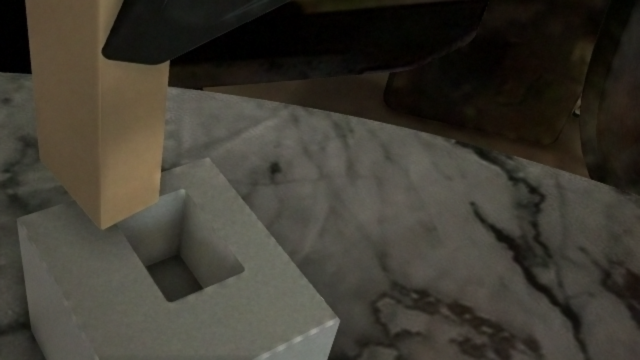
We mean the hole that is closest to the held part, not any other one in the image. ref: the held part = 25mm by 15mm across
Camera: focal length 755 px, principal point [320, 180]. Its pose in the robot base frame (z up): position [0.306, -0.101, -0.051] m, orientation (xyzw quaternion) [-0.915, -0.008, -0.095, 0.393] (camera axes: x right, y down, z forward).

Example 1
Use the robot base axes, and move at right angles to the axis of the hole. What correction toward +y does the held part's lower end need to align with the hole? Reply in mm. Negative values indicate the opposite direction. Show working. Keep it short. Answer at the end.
Move to the right ≈ 17.7 mm, along [1.00, 0.09, 0.00]
Move away from the viewer ≈ -6.2 mm, along [-0.09, 1.00, 0.00]
y: 17.7 × 0.09 + -6.2 × 1.0 = -4.6 mm
=> -4.6
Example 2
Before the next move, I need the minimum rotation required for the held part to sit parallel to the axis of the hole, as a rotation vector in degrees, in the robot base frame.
[-4, -1, 0]
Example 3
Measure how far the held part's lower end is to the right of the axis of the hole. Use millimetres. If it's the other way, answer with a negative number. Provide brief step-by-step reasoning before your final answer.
Lower end at [99, 180], hole at [177, 241]
Gap along the axis ≈ 13.2 mm
Pushed straight in, it lands at [100, 221]
Its miss has a component of 77.6 px to the left
Scale that way ≈ 4.38 px/mm
Offset = 77.6 / 4.38 = 17.7 mm
=> -17.7
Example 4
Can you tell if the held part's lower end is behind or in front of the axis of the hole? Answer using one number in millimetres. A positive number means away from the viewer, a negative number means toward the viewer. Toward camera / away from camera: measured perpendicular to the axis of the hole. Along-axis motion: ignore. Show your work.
Lower end at [99, 180], hole at [177, 241]
Gap along the axis ≈ 13.2 mm
Pushed straight in, it lands at [100, 221]
Its miss has a component of 19.8 px away from the viewer
Scale that way ≈ 3.17 px/mm
Offset = 19.8 / 3.17 = 6.2 mm
=> 6.2
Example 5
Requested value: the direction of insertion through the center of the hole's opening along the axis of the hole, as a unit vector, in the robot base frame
[0.00, 0.00, -1.00]
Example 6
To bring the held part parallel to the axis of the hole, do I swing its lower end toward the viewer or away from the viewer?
toward
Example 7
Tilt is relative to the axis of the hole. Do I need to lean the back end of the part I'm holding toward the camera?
No.
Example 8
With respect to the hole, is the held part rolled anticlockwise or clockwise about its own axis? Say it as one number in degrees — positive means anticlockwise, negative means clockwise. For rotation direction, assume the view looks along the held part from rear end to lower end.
9
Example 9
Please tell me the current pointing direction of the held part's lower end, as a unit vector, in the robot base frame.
[-0.02, 0.07, -1.00]
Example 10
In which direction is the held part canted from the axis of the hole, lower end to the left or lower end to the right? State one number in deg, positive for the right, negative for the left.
-1
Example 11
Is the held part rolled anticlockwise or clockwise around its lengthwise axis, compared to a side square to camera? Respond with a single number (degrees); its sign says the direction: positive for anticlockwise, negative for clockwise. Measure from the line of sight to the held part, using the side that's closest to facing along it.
32
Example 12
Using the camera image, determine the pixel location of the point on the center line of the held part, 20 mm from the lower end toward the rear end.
[98, 115]
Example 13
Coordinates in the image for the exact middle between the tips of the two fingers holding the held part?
[92, 10]
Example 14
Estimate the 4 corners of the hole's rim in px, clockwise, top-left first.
[109, 213], [184, 188], [246, 270], [168, 303]
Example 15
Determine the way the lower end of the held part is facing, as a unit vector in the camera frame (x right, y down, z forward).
[-0.20, 0.66, 0.72]
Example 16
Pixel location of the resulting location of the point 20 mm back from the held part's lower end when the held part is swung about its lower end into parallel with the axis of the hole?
[97, 110]
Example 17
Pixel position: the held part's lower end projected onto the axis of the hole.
[180, 202]
